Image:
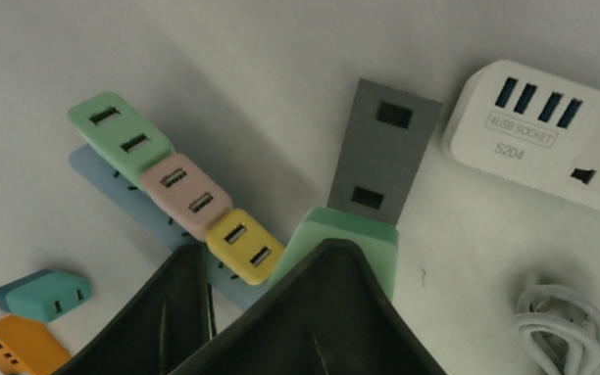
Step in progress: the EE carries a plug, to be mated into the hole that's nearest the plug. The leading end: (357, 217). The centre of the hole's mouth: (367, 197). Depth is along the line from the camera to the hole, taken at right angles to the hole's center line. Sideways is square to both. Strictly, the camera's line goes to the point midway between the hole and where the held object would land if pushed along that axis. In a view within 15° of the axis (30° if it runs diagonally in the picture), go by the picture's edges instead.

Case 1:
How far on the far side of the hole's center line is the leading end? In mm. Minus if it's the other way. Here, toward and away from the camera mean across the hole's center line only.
6.5
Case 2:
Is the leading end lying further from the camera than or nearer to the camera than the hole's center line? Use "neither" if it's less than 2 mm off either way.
further
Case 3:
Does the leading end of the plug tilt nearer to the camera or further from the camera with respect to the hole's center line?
nearer
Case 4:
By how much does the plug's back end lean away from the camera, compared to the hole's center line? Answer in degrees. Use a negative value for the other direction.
14
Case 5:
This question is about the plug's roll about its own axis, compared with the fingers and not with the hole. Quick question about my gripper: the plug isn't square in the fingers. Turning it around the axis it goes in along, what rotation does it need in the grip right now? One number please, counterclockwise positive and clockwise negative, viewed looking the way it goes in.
-9°
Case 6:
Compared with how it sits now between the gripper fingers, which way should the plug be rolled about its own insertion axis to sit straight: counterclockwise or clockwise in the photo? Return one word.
clockwise
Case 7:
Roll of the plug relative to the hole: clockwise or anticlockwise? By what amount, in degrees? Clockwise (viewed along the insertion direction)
3° anticlockwise
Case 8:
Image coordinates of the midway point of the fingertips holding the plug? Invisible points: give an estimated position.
(303, 272)
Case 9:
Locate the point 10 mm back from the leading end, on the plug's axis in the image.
(353, 229)
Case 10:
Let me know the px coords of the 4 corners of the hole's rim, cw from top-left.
(354, 185), (384, 195), (378, 210), (350, 200)
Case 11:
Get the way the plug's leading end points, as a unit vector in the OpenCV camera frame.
[0.19, -0.59, 0.79]
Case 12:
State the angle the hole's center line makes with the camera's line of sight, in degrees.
16
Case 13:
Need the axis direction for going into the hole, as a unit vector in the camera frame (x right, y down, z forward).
[0.15, -0.37, 0.92]
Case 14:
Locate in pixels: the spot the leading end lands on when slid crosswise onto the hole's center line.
(363, 207)
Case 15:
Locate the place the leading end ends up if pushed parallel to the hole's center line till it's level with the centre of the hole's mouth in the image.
(361, 207)
